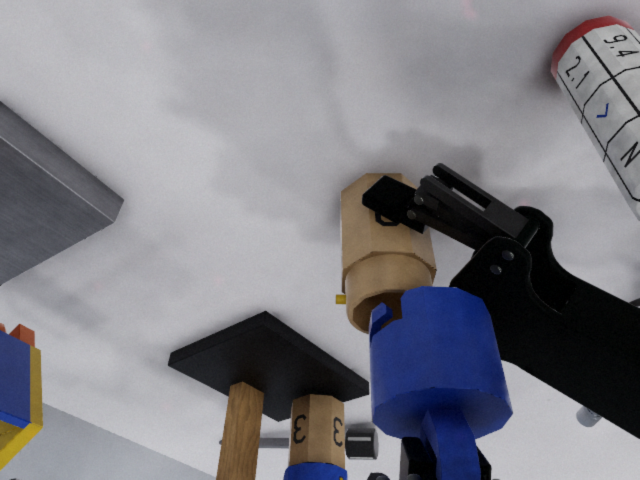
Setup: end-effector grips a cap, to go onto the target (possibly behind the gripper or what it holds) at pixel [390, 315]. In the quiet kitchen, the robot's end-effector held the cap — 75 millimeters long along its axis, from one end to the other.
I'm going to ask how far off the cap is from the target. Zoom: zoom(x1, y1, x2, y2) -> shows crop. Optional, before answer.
zoom(240, 160, 560, 480)
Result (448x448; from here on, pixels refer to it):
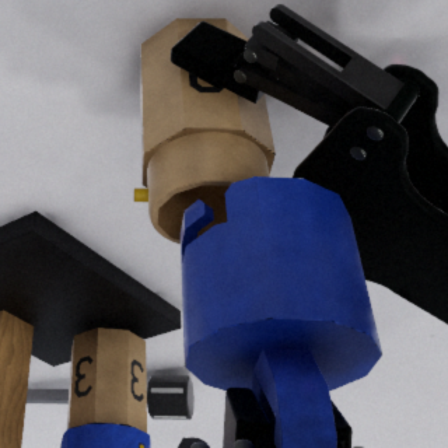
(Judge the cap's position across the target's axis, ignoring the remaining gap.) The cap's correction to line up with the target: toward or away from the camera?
Away
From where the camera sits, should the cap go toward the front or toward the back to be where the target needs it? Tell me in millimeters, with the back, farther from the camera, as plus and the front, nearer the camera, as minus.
+3.8 mm
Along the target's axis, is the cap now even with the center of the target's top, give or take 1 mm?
No
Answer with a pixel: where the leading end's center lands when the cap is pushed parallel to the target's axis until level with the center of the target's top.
(260, 205)
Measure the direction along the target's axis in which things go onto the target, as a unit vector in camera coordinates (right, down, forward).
[0.02, -0.74, 0.67]
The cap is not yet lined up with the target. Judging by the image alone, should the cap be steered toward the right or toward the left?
Toward the left
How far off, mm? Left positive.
-15.2 mm
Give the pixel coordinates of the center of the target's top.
(211, 217)
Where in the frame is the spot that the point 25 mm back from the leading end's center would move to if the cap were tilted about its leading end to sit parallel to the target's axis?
(275, 304)
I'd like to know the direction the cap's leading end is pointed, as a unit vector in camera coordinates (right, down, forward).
[0.04, -0.74, 0.68]
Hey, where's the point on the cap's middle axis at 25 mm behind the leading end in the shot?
(273, 304)
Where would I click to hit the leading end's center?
(263, 225)
